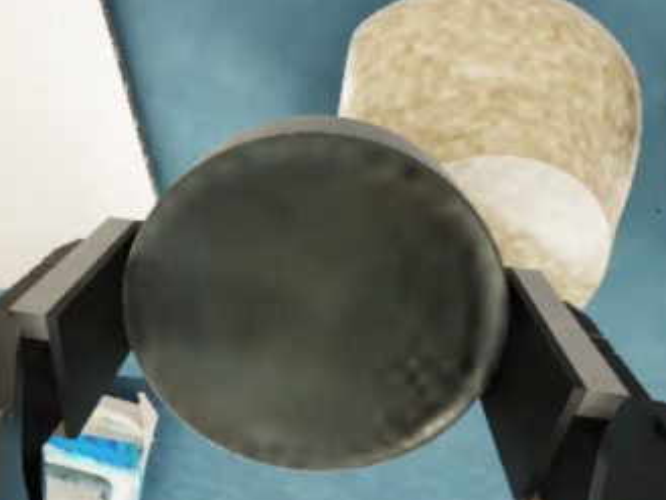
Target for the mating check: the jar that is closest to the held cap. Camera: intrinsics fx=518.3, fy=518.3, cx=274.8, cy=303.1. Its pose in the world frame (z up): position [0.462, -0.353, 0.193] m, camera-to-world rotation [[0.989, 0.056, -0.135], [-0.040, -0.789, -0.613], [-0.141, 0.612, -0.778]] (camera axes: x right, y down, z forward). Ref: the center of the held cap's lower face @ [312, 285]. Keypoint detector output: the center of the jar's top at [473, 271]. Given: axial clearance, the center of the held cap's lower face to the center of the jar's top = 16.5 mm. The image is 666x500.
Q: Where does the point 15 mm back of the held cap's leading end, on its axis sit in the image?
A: [309, 323]

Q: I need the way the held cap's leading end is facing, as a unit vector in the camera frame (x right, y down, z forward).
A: [0.11, -0.47, 0.88]

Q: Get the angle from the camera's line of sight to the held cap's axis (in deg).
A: 26 degrees

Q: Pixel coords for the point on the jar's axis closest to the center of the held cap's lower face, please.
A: [485, 318]

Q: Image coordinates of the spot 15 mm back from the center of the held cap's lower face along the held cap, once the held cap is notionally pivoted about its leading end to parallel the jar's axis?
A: [305, 334]

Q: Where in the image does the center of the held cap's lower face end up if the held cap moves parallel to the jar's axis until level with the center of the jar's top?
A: [319, 243]

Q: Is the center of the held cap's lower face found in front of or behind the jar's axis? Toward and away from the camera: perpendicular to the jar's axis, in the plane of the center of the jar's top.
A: In front

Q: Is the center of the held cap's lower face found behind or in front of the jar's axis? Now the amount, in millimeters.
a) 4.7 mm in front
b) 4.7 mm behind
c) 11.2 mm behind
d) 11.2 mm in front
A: d

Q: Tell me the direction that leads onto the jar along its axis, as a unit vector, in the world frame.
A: [0.00, 0.00, -1.00]

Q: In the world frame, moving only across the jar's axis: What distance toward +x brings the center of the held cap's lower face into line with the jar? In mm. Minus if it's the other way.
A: 34.6

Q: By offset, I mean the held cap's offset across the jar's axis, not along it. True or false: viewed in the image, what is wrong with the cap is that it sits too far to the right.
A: False

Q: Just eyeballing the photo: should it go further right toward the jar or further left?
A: It should go further right.

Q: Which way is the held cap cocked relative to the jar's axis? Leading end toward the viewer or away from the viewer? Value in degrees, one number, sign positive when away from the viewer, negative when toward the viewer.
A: 10

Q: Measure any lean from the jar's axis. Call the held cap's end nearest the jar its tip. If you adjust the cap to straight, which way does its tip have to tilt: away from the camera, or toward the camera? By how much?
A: Toward the camera, 10 degrees

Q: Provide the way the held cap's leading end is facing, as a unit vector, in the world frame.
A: [-0.04, -0.17, -0.98]

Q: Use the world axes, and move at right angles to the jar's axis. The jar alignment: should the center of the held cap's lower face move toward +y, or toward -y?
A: -y

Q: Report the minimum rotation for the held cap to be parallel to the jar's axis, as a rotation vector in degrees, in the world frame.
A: [10, -2, 0]

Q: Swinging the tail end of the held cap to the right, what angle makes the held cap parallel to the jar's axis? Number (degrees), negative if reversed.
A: -4

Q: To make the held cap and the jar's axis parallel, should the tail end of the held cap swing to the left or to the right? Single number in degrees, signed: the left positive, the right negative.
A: 4
